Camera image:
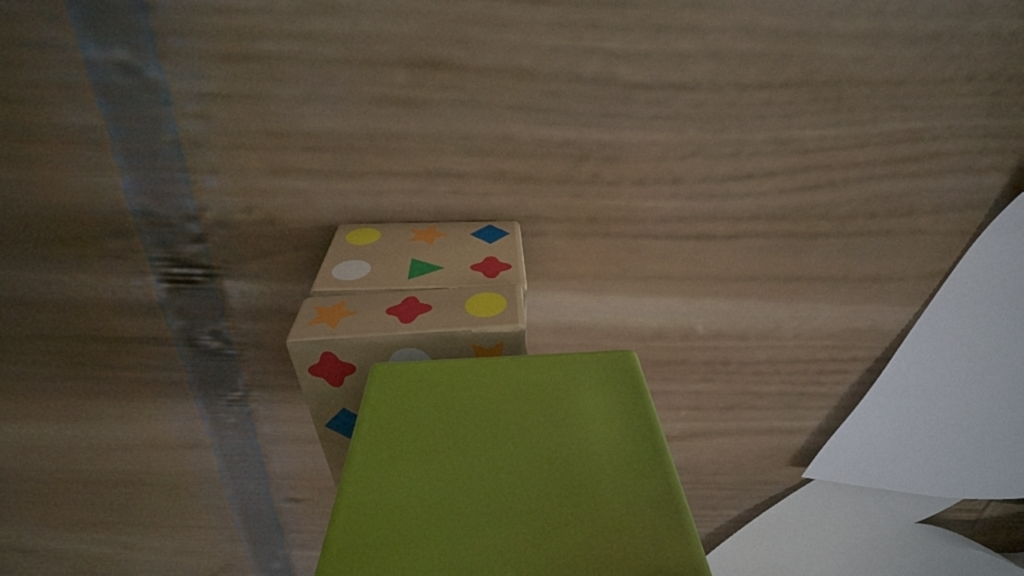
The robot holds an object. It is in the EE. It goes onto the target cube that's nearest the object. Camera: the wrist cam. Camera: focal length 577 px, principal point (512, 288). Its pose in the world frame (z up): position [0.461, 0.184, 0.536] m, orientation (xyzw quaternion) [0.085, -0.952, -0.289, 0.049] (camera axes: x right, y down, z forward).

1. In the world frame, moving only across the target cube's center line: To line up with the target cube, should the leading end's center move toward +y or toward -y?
+y
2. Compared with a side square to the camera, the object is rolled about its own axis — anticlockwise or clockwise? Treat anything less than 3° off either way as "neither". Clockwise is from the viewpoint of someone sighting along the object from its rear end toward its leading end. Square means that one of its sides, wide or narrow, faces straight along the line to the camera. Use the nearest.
neither
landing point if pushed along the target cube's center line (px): (507, 417)
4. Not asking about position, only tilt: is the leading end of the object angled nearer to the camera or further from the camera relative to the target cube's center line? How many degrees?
2° further
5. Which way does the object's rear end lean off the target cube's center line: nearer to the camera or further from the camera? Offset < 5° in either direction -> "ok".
ok
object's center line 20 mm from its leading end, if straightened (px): (513, 520)
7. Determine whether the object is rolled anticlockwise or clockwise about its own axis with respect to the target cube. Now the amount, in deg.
0°
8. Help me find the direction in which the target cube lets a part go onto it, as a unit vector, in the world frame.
[0.00, 0.00, -1.00]
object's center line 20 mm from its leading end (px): (511, 518)
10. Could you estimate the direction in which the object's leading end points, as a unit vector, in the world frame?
[-0.02, 0.03, -1.00]
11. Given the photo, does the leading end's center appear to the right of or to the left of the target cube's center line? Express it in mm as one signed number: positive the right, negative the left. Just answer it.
21.7
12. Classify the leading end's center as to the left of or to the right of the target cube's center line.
right
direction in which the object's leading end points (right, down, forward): [-0.03, -0.53, 0.85]
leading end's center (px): (509, 446)
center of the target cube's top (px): (421, 419)
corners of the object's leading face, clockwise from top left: (370, 360), (636, 346), (620, 514), (407, 526)
